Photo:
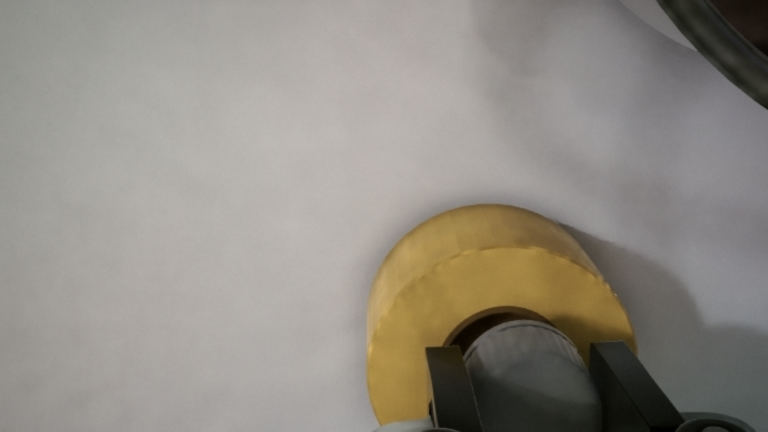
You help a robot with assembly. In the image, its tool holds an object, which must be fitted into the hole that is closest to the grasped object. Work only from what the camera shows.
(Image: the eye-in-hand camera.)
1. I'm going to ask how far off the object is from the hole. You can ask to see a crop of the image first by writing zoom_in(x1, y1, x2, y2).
zoom_in(340, 162, 610, 432)
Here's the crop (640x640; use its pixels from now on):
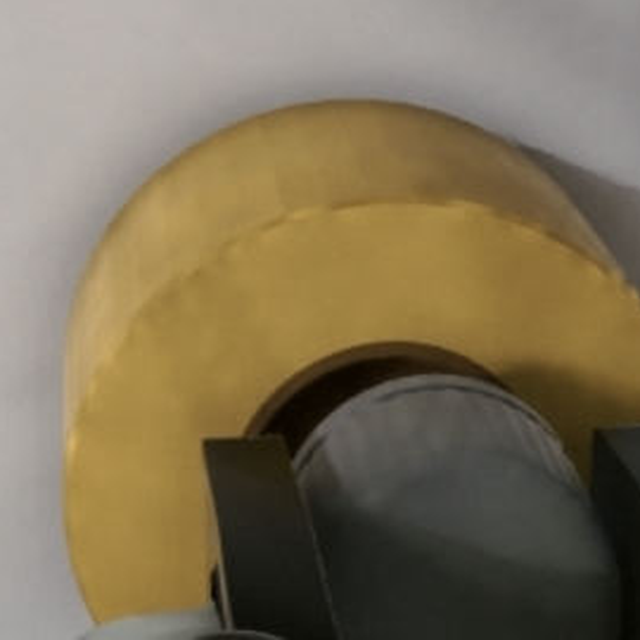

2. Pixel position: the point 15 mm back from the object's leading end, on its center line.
(457, 613)

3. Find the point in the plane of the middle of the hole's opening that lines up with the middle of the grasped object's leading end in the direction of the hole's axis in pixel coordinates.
(399, 452)

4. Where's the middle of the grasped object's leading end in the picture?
(427, 531)

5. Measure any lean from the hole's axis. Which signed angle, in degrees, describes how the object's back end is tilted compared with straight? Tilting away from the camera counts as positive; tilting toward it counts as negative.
-4°

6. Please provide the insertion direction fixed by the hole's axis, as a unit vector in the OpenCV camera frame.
[-0.02, -0.30, 0.95]

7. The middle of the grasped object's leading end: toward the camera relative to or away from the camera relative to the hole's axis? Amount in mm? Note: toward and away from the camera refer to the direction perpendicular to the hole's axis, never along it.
Toward, 4.7 mm

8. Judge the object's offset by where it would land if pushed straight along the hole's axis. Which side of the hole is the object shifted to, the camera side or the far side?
The camera side, 4.7 mm.

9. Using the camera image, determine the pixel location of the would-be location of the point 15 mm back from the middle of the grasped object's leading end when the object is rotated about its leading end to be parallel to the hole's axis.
(459, 623)
